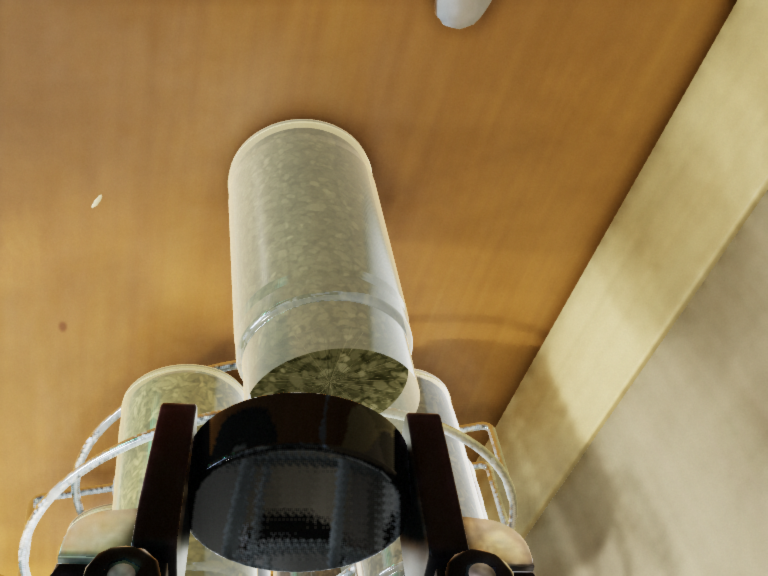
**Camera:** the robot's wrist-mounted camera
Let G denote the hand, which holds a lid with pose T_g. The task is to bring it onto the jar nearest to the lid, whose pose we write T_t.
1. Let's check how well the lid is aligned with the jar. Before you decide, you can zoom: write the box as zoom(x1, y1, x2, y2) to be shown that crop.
zoom(190, 206, 560, 576)
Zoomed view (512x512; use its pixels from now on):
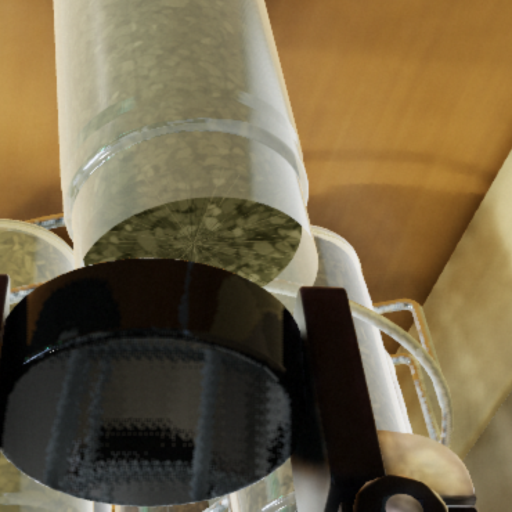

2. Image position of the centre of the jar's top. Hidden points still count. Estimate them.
(193, 243)

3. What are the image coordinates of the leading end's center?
(151, 354)

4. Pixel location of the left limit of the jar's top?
(81, 258)

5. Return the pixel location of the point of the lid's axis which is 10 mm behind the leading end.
(149, 412)

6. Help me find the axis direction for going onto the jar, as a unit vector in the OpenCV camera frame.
[-0.16, -0.68, 0.71]

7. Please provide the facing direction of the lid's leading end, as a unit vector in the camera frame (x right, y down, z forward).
[-0.05, -0.68, 0.73]

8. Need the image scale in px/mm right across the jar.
6.0

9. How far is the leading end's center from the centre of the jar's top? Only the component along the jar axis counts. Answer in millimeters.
23.4 mm

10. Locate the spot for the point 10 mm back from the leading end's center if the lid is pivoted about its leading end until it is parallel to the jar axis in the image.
(157, 412)

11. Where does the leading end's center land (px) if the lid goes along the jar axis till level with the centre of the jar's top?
(139, 235)

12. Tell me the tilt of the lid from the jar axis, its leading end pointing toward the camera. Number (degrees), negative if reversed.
-1

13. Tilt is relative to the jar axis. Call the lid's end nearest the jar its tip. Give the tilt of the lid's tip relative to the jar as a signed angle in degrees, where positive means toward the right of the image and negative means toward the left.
+6°

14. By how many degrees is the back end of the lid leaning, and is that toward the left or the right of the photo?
6°, toward the left.

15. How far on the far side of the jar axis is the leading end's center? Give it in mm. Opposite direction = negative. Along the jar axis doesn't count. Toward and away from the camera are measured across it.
-3.7

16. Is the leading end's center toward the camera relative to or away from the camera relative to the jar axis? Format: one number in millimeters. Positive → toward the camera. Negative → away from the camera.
+3.7

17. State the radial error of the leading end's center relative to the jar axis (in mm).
9.3 mm
